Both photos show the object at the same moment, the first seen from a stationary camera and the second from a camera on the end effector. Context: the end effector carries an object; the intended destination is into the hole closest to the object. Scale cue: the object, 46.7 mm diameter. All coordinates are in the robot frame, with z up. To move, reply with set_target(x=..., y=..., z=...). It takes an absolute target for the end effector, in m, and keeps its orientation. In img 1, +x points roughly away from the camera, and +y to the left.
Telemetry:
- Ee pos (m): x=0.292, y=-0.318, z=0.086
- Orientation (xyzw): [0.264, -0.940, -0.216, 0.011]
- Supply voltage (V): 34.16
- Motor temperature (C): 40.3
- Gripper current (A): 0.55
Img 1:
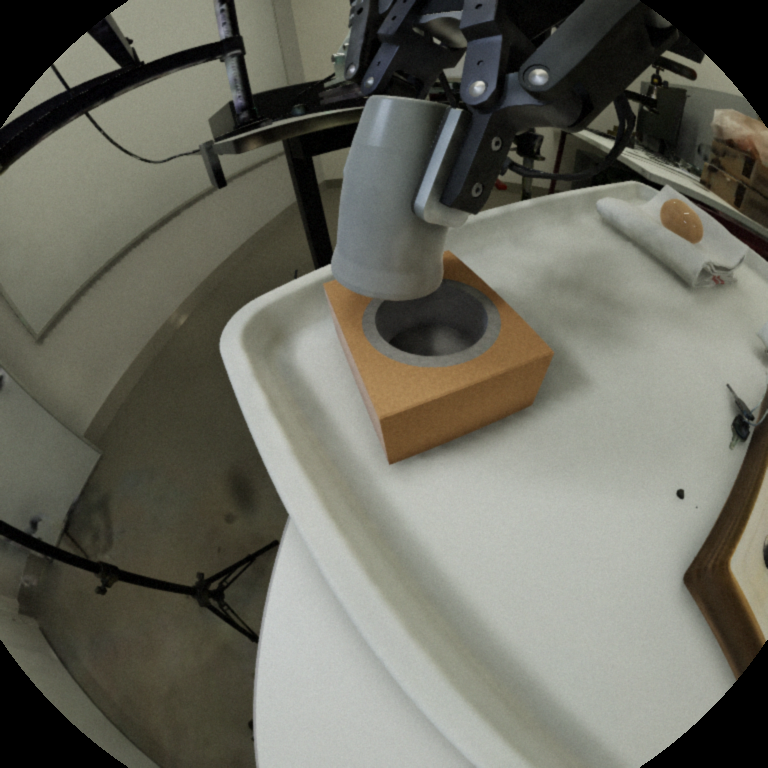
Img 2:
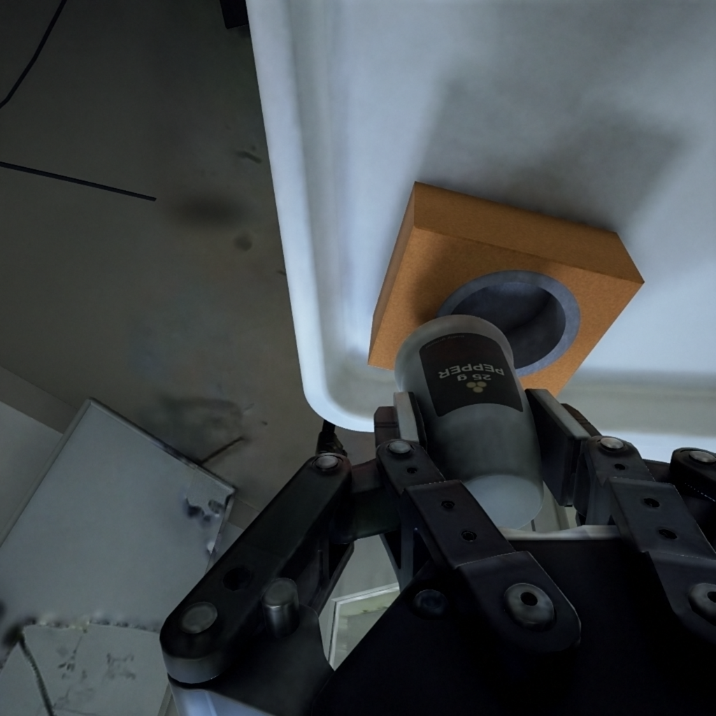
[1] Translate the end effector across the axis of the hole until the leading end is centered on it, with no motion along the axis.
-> set_target(x=0.277, y=-0.334, z=0.086)
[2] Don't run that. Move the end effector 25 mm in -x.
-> set_target(x=0.267, y=-0.318, z=0.086)
